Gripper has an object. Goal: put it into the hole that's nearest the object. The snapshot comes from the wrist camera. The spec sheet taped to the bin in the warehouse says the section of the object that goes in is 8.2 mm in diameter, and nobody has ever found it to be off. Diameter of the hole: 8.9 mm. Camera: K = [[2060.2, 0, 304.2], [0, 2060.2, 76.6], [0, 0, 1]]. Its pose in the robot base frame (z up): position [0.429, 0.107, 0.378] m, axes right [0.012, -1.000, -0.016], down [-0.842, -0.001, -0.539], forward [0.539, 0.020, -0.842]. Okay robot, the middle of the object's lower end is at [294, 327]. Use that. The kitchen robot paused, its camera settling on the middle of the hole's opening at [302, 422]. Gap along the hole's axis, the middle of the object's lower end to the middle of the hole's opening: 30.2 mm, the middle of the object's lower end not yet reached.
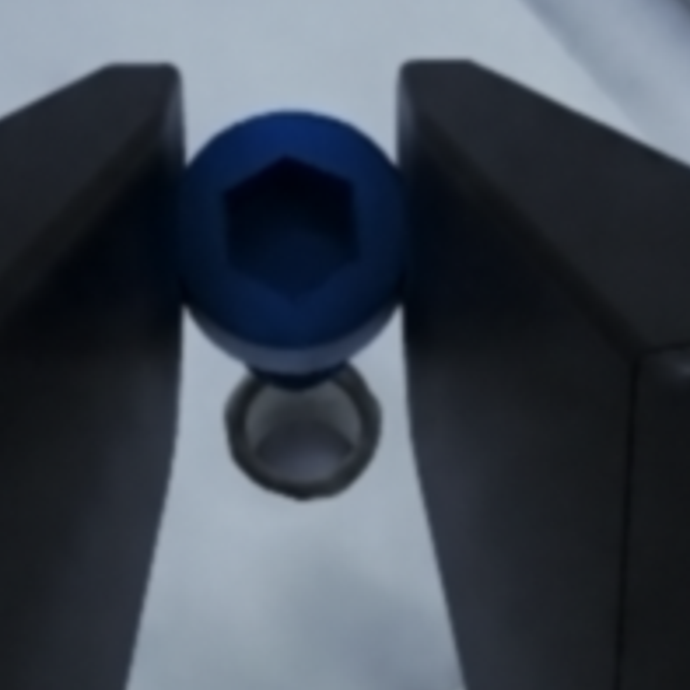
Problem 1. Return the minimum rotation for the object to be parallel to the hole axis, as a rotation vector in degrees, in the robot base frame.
[-1, 15, 0]
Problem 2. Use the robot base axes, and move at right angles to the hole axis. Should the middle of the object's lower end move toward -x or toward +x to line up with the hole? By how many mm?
6.3 mm +x
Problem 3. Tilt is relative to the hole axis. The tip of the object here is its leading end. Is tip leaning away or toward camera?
away
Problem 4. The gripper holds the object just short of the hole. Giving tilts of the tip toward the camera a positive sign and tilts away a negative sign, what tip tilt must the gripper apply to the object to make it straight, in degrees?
+15.0°
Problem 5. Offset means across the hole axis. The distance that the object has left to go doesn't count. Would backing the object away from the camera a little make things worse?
No
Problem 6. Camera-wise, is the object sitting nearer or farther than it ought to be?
nearer
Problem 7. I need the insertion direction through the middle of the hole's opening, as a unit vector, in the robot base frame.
[0.00, 0.00, -1.00]
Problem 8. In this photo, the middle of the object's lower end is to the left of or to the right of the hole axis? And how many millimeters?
0.3 mm left
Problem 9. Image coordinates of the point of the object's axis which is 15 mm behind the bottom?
[292, 278]
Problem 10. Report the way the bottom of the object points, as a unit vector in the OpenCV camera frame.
[0.00, 0.30, 0.95]
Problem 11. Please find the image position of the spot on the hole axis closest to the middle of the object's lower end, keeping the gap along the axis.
[294, 241]
